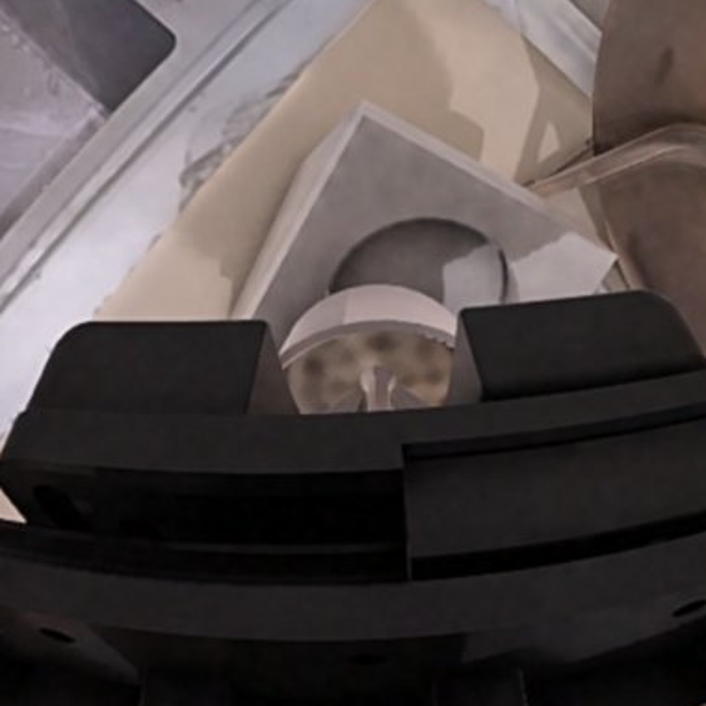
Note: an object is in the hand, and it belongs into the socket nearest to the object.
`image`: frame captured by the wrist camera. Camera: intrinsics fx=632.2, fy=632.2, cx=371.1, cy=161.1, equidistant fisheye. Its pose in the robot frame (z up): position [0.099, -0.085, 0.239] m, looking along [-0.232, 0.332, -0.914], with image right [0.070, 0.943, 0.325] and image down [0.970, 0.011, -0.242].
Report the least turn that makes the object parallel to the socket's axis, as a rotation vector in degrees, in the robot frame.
[0, 2, 1]

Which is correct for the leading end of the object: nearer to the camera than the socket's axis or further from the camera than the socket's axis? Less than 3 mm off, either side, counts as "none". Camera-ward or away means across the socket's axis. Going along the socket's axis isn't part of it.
further

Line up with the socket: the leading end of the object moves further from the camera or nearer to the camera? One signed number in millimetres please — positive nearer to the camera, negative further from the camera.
8.6

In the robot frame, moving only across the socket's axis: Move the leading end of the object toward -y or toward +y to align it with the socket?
+y

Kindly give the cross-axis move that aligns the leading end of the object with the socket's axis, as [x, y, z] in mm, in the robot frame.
[-8.4, 13.2, 9.3]

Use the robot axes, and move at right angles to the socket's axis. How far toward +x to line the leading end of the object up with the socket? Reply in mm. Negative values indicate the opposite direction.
-8.4

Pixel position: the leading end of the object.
(377, 372)

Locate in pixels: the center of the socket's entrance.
(423, 310)

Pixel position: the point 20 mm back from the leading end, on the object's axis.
(379, 409)

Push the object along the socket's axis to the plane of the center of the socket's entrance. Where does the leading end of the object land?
(375, 340)

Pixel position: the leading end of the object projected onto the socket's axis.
(429, 340)
